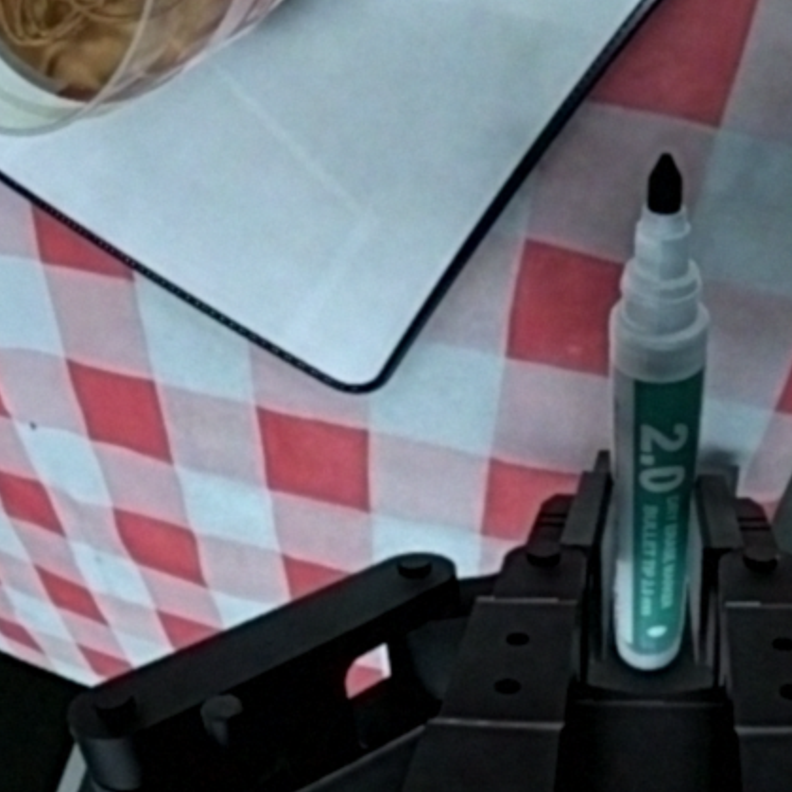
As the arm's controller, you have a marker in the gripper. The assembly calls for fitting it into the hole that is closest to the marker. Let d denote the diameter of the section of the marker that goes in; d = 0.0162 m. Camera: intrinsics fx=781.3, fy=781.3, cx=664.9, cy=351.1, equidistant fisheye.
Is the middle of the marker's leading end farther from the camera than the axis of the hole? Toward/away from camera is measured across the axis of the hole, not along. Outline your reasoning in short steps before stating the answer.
Leading end at (648, 645), hole at (641, 634)
Gap along the axis ≈ 2.4 mm
Pushed straight in, it lands at (647, 650)
Its miss has a component of 15.4 px closer to the camera
Scale that way ≈ 3.28 px/mm
Offset = 15.4 / 3.28 = 4.7 mm
Answer: No
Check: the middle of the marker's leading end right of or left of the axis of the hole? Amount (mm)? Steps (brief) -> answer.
Leading end at (648, 645), hole at (641, 634)
Gap along the axis ≈ 2.4 mm
Pushed straight in, it lands at (647, 650)
Its miss has a component of 6.6 px right
Scale that way ≈ 3.94 px/mm
Offset = 6.6 / 3.94 = 1.7 mm
Answer: 1.7 mm right
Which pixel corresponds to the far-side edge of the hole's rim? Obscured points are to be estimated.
(642, 607)
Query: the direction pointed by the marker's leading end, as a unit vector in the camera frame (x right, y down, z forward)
[-0.03, 0.80, 0.60]
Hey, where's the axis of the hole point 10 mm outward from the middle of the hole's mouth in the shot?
(642, 613)
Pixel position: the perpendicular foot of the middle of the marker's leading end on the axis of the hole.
(641, 629)
